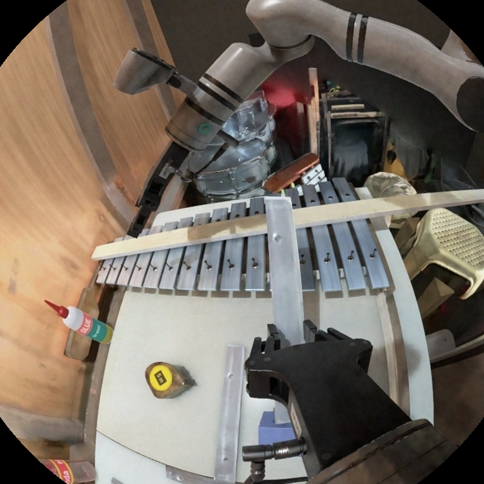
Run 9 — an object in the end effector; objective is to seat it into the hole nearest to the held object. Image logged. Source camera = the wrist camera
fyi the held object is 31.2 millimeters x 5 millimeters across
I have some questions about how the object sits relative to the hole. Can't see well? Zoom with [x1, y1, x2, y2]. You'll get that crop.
[250, 370, 350, 470]
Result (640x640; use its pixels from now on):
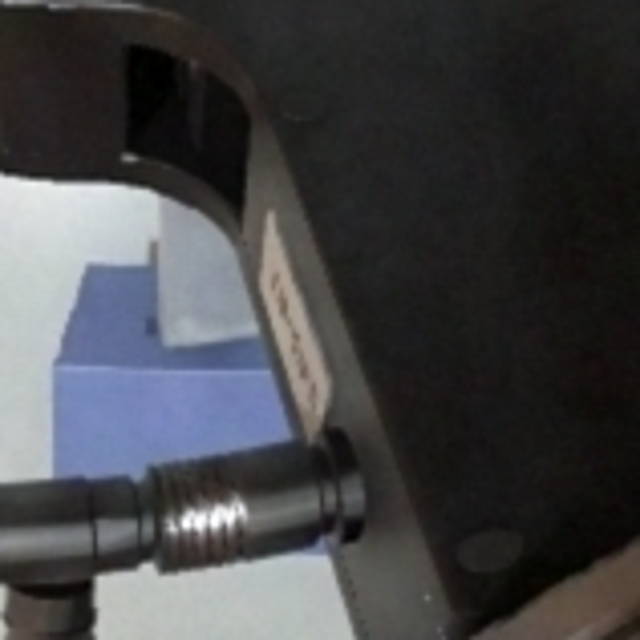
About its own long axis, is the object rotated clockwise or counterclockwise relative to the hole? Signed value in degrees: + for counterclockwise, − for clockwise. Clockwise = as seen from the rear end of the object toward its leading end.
+16
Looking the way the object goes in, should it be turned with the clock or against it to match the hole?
With it
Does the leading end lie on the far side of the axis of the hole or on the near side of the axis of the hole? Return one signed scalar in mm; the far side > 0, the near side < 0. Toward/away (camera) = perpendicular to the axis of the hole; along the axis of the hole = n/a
-7.9
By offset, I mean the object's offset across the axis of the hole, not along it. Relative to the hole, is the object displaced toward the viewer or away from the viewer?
Toward the viewer
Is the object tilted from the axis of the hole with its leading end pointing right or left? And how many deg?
1° right
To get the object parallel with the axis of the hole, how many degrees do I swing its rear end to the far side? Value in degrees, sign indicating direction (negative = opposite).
0
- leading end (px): (256, 332)
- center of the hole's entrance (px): (237, 327)
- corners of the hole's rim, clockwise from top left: (144, 316), (332, 315), (332, 334), (140, 335)
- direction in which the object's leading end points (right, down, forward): [0.05, 0.97, -0.24]
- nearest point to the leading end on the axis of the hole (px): (238, 307)
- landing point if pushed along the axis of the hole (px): (255, 351)
